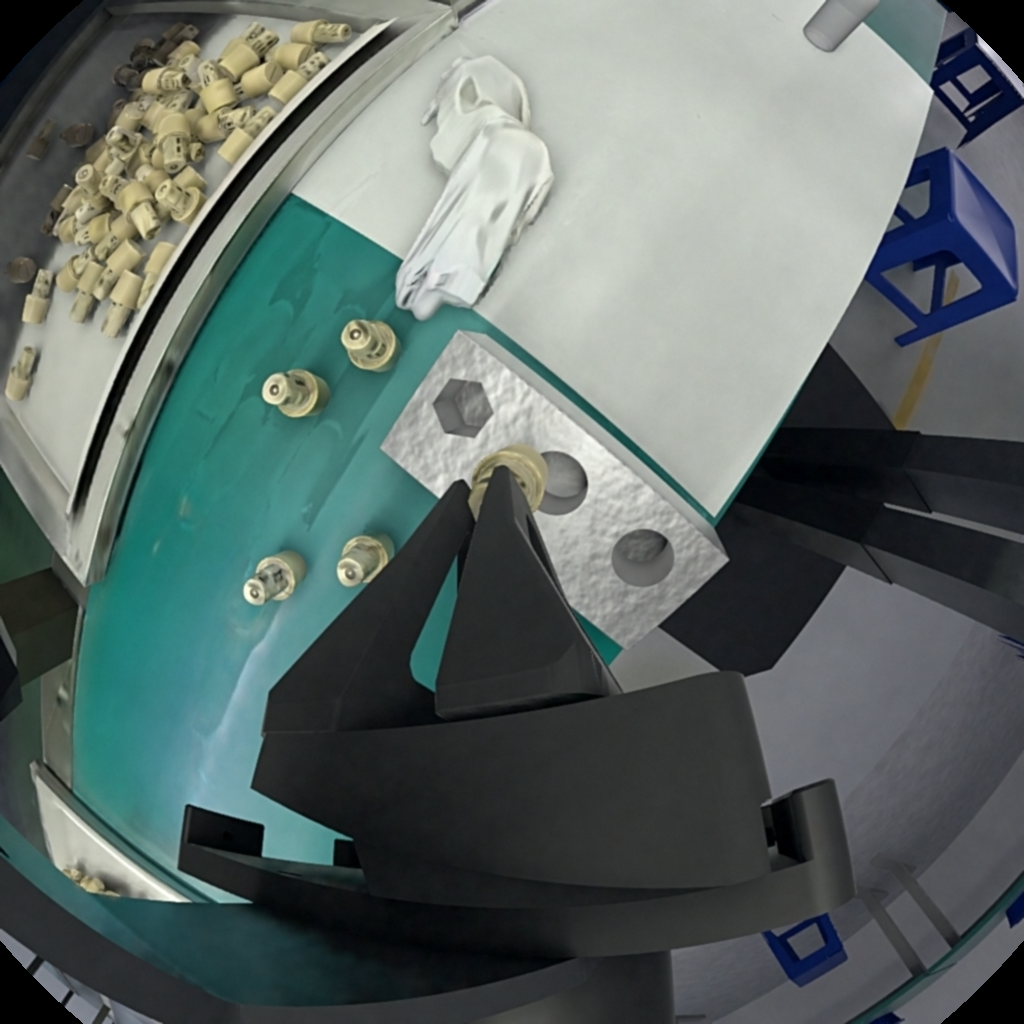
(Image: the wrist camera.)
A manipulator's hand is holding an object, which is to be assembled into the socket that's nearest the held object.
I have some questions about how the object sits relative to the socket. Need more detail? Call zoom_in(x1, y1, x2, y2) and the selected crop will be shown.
zoom_in(420, 310, 630, 520)
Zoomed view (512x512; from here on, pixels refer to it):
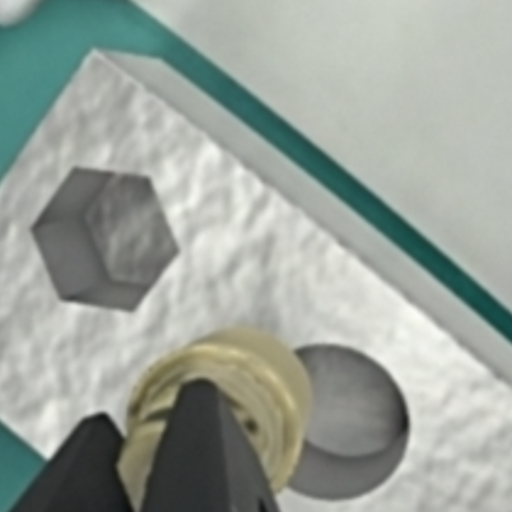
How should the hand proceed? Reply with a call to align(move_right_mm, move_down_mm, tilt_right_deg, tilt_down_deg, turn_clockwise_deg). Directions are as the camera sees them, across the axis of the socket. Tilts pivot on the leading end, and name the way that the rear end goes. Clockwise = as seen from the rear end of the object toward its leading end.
align(10.9, 6.1, -1, -1, 0)
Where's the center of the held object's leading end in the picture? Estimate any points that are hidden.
(242, 395)
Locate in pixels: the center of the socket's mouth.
(328, 423)
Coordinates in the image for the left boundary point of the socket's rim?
(247, 418)
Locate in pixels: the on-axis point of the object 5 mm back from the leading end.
(235, 404)
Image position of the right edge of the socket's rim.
(410, 429)
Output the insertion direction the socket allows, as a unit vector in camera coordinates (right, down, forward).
[0.23, -0.31, 0.92]
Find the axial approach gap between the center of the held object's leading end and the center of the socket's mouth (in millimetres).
10.0 mm
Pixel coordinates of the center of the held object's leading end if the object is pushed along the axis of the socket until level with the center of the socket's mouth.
(257, 379)
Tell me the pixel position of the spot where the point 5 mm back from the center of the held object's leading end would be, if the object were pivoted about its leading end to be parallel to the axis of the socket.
(234, 404)
